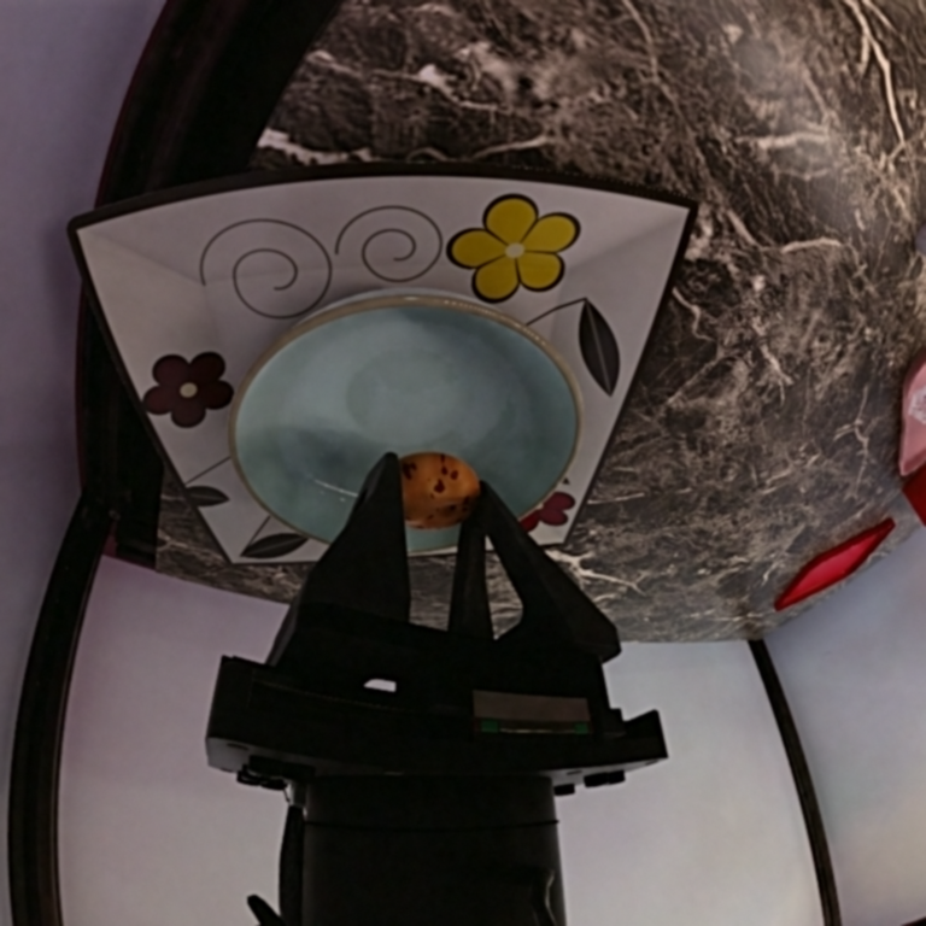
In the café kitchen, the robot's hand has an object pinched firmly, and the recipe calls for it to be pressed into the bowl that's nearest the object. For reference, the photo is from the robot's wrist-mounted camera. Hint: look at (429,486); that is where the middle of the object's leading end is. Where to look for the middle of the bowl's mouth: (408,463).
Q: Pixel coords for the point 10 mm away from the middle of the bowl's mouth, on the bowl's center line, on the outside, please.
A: (410,485)
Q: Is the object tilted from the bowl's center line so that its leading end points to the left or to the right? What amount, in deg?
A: Right, 6 degrees
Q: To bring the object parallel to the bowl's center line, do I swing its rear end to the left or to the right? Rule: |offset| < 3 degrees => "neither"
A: Right
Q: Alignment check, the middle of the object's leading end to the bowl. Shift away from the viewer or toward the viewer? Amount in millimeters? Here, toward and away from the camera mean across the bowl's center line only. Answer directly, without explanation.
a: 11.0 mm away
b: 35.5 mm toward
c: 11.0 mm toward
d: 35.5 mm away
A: c
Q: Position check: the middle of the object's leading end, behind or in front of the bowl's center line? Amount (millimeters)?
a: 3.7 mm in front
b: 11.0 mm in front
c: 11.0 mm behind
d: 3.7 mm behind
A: c
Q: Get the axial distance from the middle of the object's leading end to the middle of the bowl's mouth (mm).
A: 2.2 mm
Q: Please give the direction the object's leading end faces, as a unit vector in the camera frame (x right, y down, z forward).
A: [-0.04, -0.68, 0.73]
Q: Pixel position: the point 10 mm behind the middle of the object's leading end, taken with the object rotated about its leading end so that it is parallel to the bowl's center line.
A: (431,508)
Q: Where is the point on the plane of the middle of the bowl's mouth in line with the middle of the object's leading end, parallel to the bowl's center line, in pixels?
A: (428,481)
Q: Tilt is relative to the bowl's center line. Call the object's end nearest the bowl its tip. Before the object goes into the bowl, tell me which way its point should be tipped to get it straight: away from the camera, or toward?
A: Toward
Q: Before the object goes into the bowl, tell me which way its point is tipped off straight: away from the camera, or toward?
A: Away
